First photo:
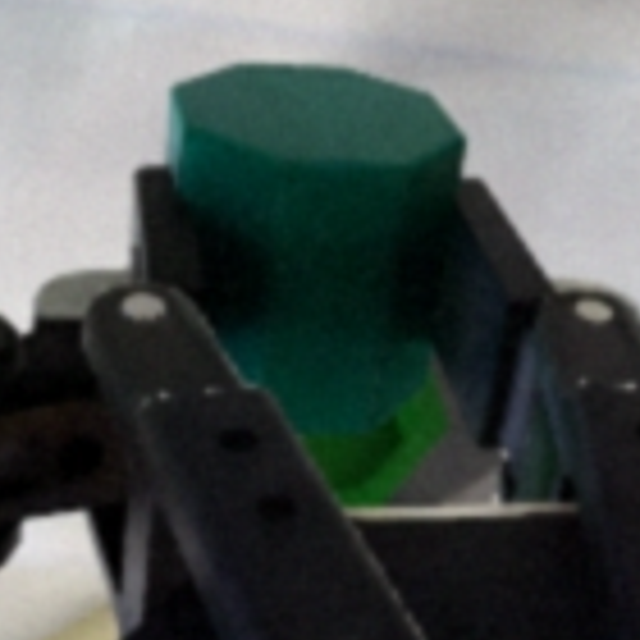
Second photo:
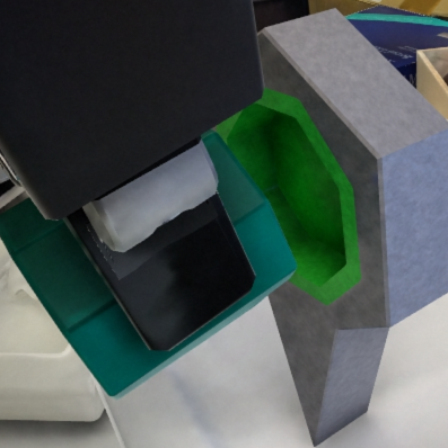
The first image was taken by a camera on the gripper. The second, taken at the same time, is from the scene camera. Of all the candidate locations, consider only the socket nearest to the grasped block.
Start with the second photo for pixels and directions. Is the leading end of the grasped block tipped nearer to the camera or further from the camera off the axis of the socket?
Nearer

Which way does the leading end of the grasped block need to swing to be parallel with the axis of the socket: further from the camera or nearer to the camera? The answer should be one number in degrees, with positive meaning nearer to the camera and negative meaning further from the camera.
-12

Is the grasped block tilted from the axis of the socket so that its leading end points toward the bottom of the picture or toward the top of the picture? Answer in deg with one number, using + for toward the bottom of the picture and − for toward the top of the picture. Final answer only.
-10

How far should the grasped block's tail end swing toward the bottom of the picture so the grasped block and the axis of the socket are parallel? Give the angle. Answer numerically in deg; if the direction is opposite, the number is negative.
-10

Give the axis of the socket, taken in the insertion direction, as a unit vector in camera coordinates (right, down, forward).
[0.78, -0.36, 0.51]

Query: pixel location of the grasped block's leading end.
[236, 198]

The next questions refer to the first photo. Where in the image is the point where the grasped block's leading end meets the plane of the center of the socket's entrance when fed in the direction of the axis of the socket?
[283, 415]

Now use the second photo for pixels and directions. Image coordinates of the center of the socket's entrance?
[282, 197]

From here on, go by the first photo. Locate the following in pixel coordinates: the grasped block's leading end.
[288, 363]

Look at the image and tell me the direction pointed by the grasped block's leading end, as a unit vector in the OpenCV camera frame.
[-0.05, 0.91, 0.41]

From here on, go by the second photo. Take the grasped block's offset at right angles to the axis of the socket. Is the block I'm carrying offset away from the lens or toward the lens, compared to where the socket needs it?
It's offset toward the lens.

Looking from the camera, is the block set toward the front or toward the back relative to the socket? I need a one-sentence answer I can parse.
It is set toward the front.

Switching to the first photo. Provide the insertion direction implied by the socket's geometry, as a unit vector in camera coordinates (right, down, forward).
[0.03, 0.78, 0.63]

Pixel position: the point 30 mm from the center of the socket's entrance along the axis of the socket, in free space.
[299, 248]

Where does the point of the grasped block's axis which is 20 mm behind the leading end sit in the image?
[302, 241]

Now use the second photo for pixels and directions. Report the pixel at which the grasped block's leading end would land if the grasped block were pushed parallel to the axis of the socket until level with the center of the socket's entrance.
[283, 178]

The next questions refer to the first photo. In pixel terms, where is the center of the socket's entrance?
[287, 391]

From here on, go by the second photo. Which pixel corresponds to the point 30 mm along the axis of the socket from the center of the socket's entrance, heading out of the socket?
[156, 251]
